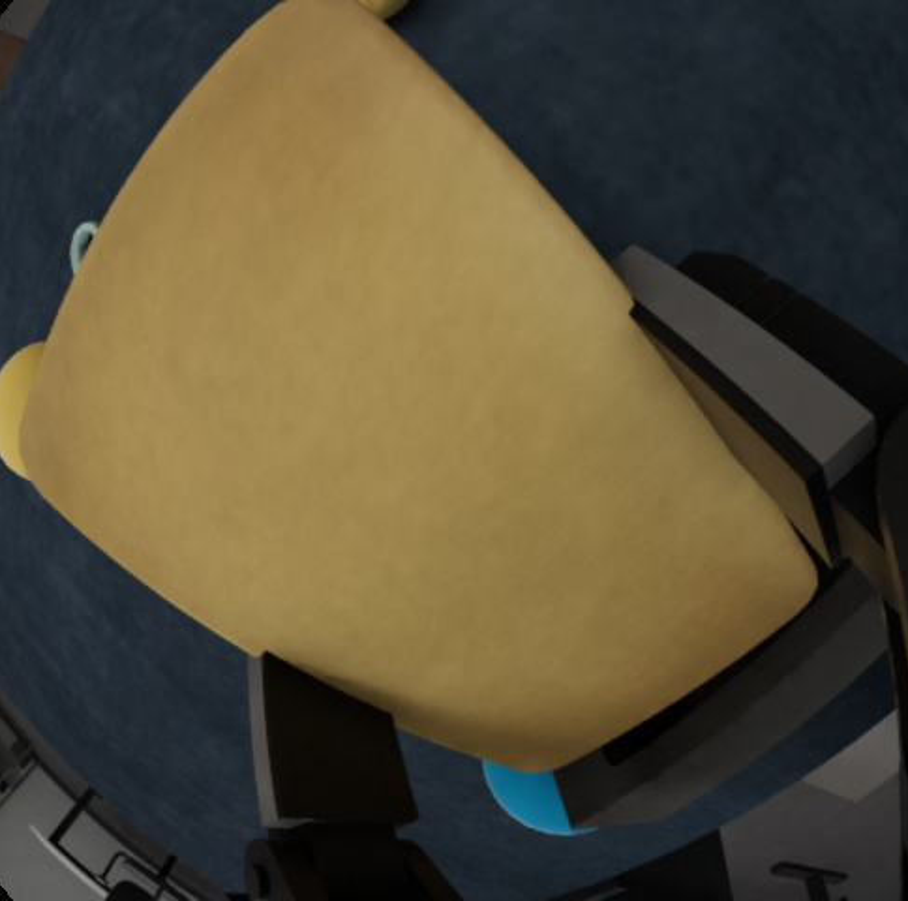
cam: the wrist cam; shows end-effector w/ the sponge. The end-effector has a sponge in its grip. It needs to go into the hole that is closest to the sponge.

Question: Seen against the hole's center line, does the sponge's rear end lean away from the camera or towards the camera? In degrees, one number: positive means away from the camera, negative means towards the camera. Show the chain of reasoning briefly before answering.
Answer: If it were straight, the sponge would be seen about 40° from end-on
It's seen about 38° from end-on
Its rear end leans 40 - 38 = 2° towards the camera, so its leading end points away from the camera
=> -2

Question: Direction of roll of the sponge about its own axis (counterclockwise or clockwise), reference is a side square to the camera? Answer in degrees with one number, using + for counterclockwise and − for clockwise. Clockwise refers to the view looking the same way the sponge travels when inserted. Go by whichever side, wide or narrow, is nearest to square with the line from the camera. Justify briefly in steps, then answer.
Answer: Across its leading end, its midline runs from (541, 722) to (779, 556)
Square to the camera, that would run from (564, 768) to (736, 526)
So it's rolled about 25° clockwise
=> -25

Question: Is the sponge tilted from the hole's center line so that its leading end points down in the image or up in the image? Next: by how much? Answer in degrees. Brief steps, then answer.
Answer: Leading end at (654, 650)
50 mm back along its center line: (476, 522)
If it were straight, that would be at (438, 583)
The difference has a component of 69.9 px up in the image
At about 6.81 px/mm, that's 69.9 / 6.81 = 10.3 mm
Its rear end leans asin(10.3 / 50) = 12° that way, so its leading end points down in the image
=> 12° down

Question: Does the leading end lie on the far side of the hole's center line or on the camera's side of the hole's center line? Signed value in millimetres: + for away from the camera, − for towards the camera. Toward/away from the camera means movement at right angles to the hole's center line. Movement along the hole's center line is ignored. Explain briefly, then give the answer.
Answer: Leading end at (654, 650), hole at (695, 630)
Gap along the axis ≈ 8.6 mm
Pushed straight in, it lands at (679, 656)
Its miss has a component of 7.6 px away from the camera
Scale that way ≈ 3.64 px/mm
Offset = 7.6 / 3.64 = 2.1 mm
=> +2.1

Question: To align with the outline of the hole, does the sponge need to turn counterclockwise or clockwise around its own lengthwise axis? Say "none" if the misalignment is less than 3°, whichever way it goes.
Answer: none
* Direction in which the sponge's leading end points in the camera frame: [0.62, 0.61, 0.49]
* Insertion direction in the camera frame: [0.73, 0.44, 0.52]
